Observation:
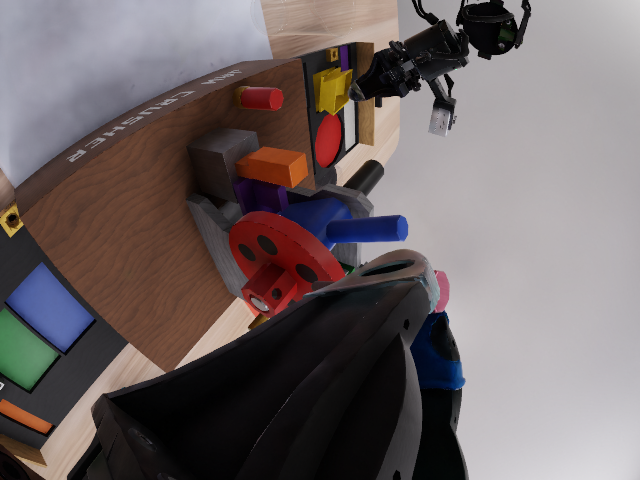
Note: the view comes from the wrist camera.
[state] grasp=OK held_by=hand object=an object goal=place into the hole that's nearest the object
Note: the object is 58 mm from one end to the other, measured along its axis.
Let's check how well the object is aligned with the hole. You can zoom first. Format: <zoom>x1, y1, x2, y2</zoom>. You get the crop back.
<zoom>250, 240, 350, 340</zoom>
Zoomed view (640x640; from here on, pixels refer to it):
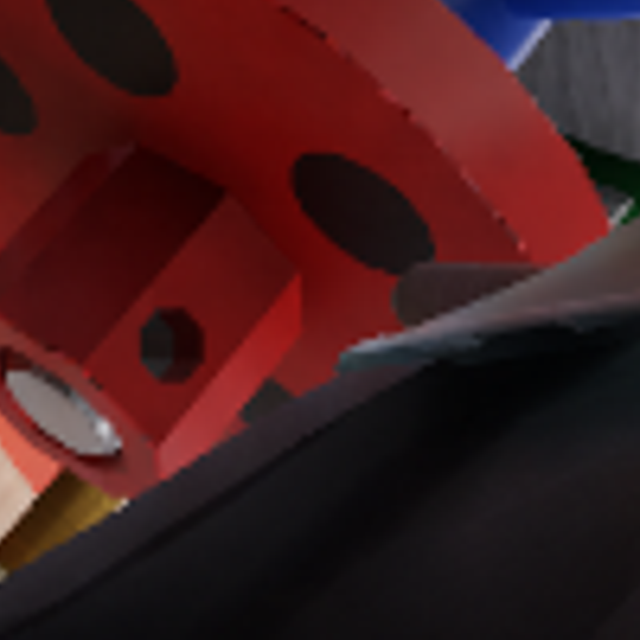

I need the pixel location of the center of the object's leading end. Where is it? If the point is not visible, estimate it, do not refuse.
[408, 298]

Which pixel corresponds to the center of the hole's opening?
[171, 345]

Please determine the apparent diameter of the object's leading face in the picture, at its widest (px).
69 px

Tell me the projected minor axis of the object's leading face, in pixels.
54 px

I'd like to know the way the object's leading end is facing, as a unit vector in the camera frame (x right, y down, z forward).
[-0.63, 0.09, 0.77]

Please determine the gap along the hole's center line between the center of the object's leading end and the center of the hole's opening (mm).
29 mm

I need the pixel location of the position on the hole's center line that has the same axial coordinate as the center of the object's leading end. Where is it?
[403, 330]

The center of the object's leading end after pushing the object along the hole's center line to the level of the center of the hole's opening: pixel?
[176, 318]

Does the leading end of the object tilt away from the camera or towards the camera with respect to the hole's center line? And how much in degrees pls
Can't tell exactly from this view: somewhere between 24 deg towards and 5 deg away. I'd look again from closer, or from another side.

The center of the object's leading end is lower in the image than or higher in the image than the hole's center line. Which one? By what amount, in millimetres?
higher, 2 mm

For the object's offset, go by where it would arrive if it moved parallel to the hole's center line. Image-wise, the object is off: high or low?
High

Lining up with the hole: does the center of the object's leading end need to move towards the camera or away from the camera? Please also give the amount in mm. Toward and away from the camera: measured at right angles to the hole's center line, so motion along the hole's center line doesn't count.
towards, 1 mm

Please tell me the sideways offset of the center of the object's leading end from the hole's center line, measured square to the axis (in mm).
2 mm
